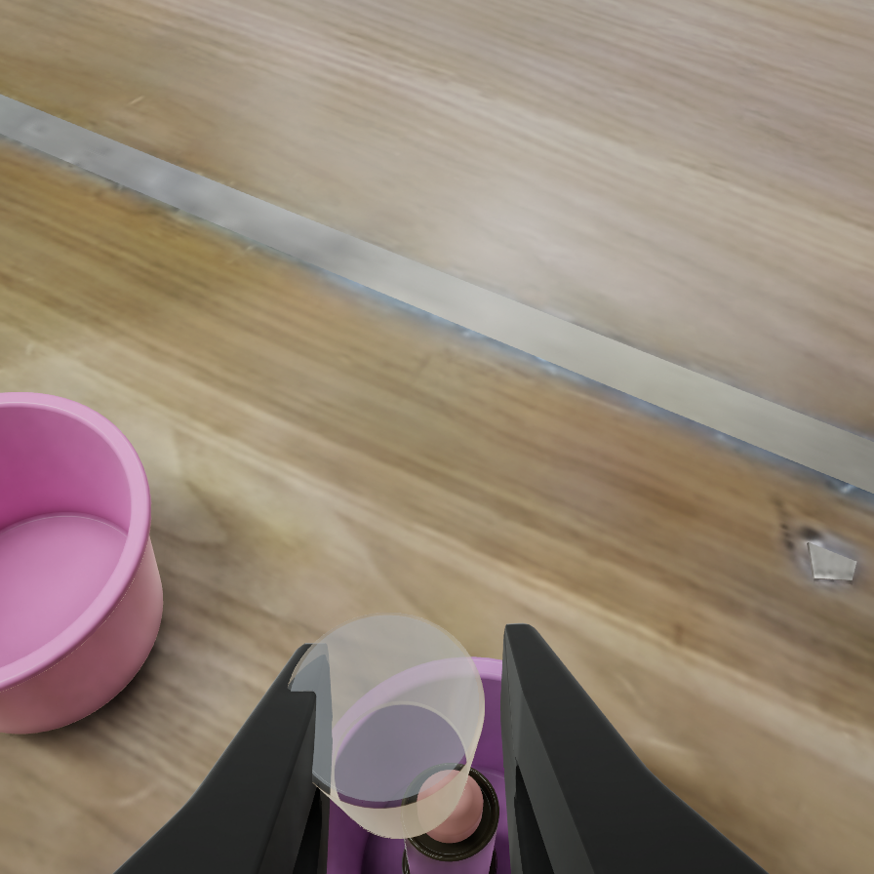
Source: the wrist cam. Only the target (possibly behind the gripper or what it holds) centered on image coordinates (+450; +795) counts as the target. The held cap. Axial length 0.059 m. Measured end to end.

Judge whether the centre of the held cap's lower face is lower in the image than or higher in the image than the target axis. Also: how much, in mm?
higher, 2.4 mm
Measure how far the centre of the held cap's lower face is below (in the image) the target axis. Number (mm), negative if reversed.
-2.4
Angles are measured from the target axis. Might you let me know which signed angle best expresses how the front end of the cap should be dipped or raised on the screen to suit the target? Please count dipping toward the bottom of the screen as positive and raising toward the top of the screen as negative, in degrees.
+8.6°
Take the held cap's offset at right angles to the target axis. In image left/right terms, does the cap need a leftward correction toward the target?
No
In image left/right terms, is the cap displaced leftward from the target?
Yes
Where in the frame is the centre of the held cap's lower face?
(400,769)
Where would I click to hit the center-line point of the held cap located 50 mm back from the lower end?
(394,716)
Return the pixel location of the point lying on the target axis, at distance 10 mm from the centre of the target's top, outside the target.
(451,778)
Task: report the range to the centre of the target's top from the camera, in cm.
16.5 cm
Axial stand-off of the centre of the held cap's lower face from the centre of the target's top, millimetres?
Unclear from nearly end-on: about 3 to 21 mm. A look from the side would help.
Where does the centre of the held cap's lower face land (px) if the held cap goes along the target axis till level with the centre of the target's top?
(401,779)
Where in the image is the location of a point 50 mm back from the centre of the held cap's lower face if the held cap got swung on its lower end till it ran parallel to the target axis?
(389,647)
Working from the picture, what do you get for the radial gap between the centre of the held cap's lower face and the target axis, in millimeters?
7.9 mm
